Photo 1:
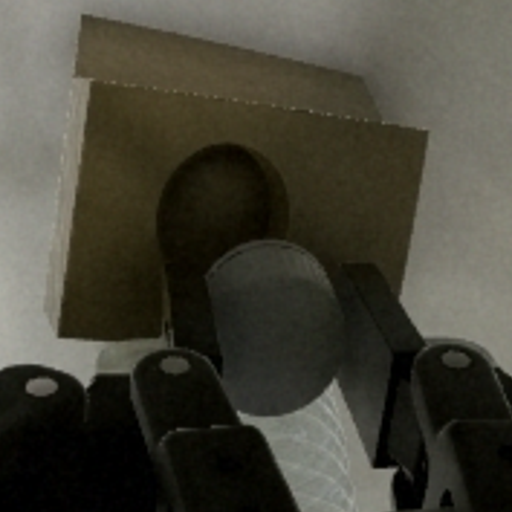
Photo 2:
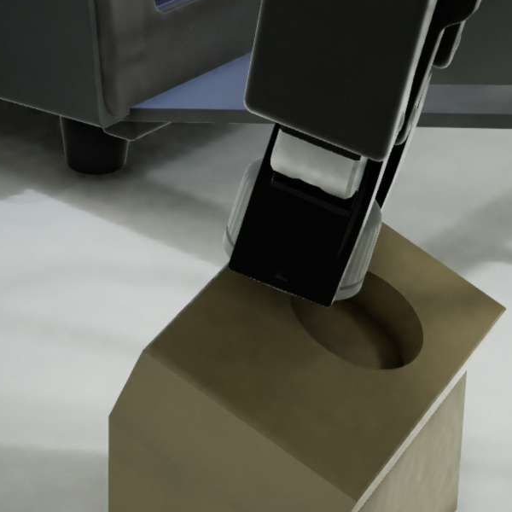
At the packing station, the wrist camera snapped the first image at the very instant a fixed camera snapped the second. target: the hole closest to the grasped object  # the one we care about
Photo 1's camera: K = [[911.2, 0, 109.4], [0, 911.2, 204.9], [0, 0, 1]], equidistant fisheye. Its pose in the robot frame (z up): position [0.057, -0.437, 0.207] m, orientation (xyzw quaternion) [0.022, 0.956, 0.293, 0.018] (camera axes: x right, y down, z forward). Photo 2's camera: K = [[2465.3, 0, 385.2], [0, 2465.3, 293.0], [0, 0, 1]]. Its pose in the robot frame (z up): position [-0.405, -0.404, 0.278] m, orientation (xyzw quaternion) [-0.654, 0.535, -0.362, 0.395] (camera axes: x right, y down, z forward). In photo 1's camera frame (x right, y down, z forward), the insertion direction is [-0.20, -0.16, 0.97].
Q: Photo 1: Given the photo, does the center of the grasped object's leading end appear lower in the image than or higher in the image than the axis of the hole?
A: Lower
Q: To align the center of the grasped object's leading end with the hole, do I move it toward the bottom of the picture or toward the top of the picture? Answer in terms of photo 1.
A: Up
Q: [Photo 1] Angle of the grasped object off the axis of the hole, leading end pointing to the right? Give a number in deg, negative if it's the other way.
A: +13
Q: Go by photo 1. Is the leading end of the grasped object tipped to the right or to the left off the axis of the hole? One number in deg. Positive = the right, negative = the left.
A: +13
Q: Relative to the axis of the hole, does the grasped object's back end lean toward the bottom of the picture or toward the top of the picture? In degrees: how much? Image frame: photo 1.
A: Down, 9°
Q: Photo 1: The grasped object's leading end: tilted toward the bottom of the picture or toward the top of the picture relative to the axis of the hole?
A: Up
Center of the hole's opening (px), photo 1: [224, 219]
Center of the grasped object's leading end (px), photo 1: [263, 310]
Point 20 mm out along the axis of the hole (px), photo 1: [260, 239]
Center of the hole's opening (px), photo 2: [356, 314]
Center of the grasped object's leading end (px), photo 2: [292, 261]
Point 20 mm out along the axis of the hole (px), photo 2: [395, 249]
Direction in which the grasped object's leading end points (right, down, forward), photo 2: [-0.31, 0.83, 0.46]
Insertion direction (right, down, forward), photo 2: [-0.39, 0.66, 0.64]
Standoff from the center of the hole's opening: 8.6 mm
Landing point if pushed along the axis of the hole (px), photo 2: [276, 289]
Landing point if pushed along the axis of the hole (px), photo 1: [248, 298]
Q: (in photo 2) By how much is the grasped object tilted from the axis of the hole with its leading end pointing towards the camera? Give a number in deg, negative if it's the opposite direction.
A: +13
